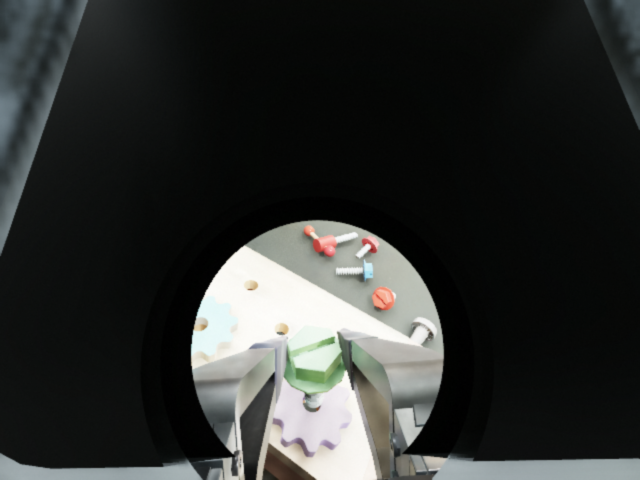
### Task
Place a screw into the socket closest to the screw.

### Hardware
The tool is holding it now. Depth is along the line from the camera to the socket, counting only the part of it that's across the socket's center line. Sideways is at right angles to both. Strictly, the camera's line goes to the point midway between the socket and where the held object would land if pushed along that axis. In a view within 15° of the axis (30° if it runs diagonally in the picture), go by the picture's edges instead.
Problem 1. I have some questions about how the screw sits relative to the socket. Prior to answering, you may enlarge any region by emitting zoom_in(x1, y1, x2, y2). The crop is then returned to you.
zoom_in(280, 340, 380, 440)
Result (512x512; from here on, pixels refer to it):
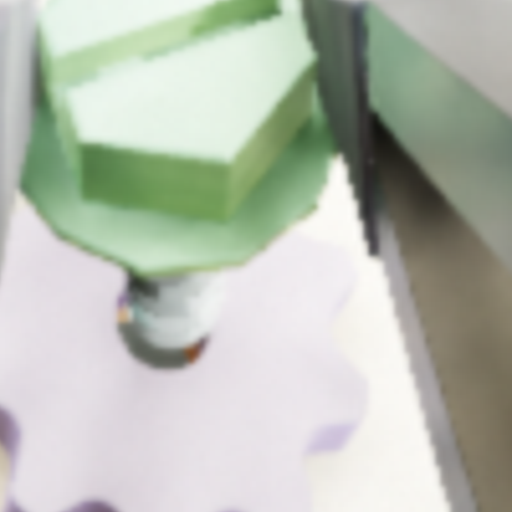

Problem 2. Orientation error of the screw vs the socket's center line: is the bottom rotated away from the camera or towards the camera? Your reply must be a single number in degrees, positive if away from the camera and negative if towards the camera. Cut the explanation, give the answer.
5

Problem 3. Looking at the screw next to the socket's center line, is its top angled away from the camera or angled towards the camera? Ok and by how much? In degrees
Towards, 5 degrees
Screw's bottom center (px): (170, 303)
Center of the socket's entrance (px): (164, 317)
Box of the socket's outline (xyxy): [117, 267, 211, 369]
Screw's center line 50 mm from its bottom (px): (170, 78)
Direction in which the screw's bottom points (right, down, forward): [-0.01, 0.79, 0.61]
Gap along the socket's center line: 4 mm
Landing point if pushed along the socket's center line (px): (164, 317)
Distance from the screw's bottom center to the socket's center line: 0 mm
